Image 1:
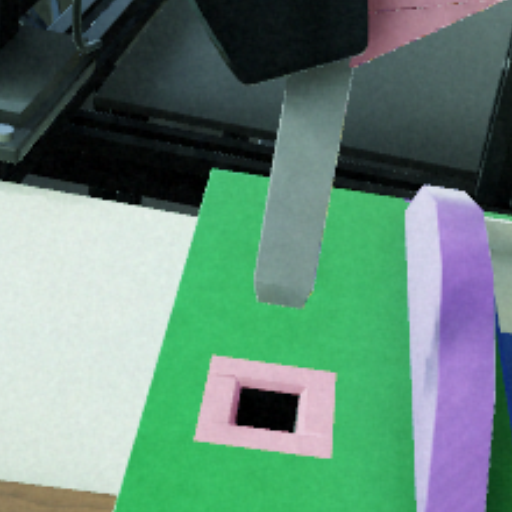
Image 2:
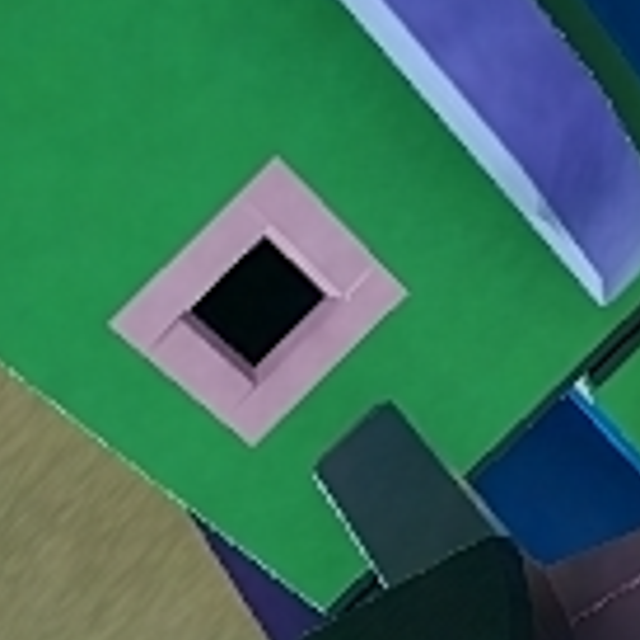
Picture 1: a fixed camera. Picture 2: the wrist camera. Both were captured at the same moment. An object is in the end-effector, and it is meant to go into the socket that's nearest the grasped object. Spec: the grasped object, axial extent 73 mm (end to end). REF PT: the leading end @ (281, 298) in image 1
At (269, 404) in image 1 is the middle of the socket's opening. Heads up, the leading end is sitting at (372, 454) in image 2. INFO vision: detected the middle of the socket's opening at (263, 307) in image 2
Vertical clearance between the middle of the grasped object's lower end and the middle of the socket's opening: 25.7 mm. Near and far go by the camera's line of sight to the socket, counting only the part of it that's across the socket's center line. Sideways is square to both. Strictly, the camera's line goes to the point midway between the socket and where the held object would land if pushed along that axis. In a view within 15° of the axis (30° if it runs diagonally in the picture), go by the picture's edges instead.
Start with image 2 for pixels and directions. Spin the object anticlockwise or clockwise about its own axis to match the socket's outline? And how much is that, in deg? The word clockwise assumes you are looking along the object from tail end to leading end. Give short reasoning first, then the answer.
Across its leading end, its midline runs from (340, 485) to (405, 424)
Matched to the socket, that would run from (341, 485) to (404, 423)
So it's rolled about 1° clockwise
So: anticlockwise, 1°
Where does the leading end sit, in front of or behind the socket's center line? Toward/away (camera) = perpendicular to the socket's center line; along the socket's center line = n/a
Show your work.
Image 2: leading end at (372, 454), socket at (263, 307)
Image 1: leading end at (281, 298), socket at (269, 404)
Let g be the gap along the axis, d the offset away from image 2's camera, and s the offset to the right in image 2
s ≈ -0.7 mm
In image 2 it looks 17.3 mm out along the axis: 0.58 g + 0.81 d = 17.3
In image 1 it looks 17.8 mm out along the axis: 0.76 g - 0.64 d - 0.06 s = 17.8
Solving: g = 25.8 mm, d = 2.9 mm
So: behind
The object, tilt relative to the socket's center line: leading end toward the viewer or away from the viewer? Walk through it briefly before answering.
If it were straight, the object would be seen about 41° from end-on
It's seen about 27° from end-on
Its tail end leans 41 - 27 = 14° toward the viewer, so its leading end points away from the viewer
So: away
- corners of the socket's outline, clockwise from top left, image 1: (238, 378), (304, 387), (300, 432), (230, 422)
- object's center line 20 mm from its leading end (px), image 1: (300, 186)
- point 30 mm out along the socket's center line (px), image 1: (292, 269)
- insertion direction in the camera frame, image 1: [-0.19, 0.86, 0.47]
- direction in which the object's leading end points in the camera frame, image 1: [-0.19, 0.95, 0.24]
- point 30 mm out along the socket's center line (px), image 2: (382, 454)
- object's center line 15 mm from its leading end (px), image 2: (418, 516)
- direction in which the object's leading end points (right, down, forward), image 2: [-0.30, -0.38, 0.88]
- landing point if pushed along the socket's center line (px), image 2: (273, 330)
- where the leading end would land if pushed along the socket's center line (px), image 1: (261, 414)
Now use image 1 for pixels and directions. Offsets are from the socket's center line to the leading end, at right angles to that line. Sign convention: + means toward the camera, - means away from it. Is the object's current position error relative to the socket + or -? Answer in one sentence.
The error is +.
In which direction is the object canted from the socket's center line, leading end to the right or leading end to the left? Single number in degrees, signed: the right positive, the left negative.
0
